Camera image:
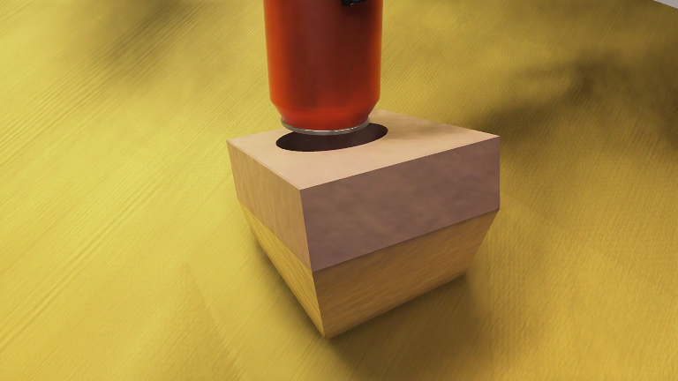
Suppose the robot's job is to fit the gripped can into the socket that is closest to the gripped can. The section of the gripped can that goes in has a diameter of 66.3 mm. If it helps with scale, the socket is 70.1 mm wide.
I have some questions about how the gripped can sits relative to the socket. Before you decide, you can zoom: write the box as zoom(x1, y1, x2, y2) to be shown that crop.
zoom(190, 0, 450, 260)
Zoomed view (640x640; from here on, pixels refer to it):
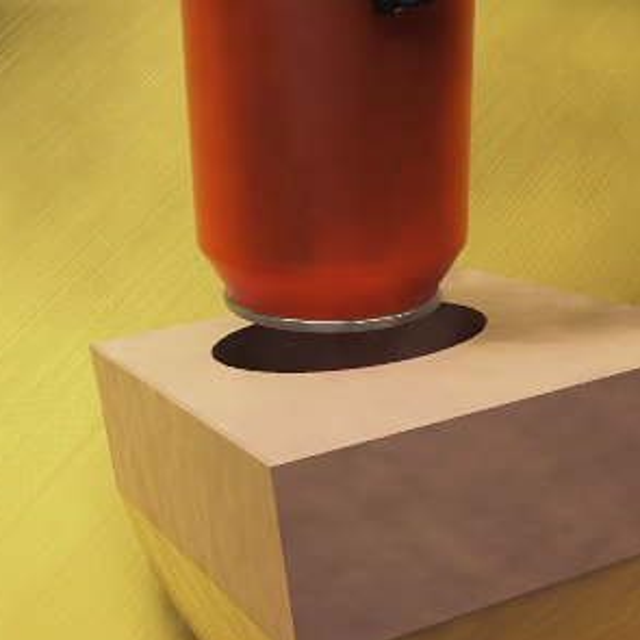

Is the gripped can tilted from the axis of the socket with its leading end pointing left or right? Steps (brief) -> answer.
Leading end at [333, 297]
50 mm back along its center line: [329, 90]
If it were straight, that would be at [307, 89]
The difference has a component of 21.5 px right
At about 4.27 px/mm, that's 21.5 / 4.27 = 5.0 mm
Its tail end leans asin(5.0 / 50) = 6° that way, so its leading end points left
Answer: left

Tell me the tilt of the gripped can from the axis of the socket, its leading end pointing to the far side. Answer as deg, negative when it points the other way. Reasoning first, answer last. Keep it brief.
If it were straight, the gripped can would be seen about 78° from end-on
It's seen about 73° from end-on
Its tail end leans 78 - 73 = 5° to the near side, so its leading end points to the far side
Answer: 5
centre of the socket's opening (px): [348, 333]
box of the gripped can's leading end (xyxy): [223, 267, 441, 333]
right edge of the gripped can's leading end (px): [441, 295]
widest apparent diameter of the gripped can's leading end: 218 px
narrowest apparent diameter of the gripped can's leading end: 66 px
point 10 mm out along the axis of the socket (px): [344, 294]
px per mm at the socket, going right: 3.9
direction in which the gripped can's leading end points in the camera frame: [0.01, 0.90, 0.43]
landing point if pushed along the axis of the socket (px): [337, 336]
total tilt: 8°
